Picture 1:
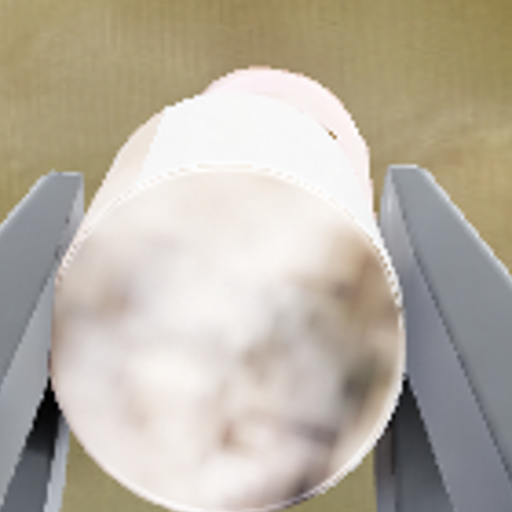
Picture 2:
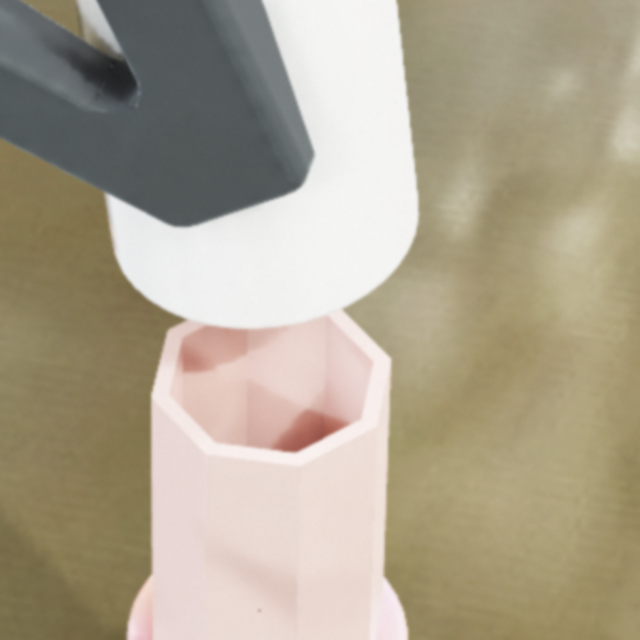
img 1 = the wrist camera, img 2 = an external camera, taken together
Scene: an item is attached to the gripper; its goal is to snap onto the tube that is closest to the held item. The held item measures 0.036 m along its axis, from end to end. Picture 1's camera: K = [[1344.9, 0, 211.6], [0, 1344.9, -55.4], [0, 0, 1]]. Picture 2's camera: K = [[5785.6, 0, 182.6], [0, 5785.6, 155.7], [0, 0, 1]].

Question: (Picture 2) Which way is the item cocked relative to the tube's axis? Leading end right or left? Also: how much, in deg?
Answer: Right, 6°
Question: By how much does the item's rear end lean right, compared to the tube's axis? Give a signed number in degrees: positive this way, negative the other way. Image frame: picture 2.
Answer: -6
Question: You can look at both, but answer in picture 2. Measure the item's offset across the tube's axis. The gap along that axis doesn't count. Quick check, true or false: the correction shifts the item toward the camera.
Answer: True
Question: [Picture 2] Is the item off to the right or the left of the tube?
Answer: It's off to the left.
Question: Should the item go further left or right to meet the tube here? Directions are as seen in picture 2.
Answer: right
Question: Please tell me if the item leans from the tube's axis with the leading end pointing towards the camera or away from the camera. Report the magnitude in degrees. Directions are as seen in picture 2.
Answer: Towards, 3°
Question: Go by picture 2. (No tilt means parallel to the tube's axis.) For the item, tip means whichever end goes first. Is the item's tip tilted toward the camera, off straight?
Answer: Yes.
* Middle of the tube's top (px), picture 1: [280, 189]
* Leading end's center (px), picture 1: [232, 223]
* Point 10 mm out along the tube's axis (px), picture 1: [284, 198]
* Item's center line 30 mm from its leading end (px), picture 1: [227, 318]
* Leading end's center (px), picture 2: [265, 227]
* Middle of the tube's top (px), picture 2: [271, 378]
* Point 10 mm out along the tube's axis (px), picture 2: [273, 296]
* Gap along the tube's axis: 12.5 mm
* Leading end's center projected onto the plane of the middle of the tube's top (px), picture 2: [264, 330]
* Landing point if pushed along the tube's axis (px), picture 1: [230, 209]
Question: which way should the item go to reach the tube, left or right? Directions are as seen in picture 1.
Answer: right
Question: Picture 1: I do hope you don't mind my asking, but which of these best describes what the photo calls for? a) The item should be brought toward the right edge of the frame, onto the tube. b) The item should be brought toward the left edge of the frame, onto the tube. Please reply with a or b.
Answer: a
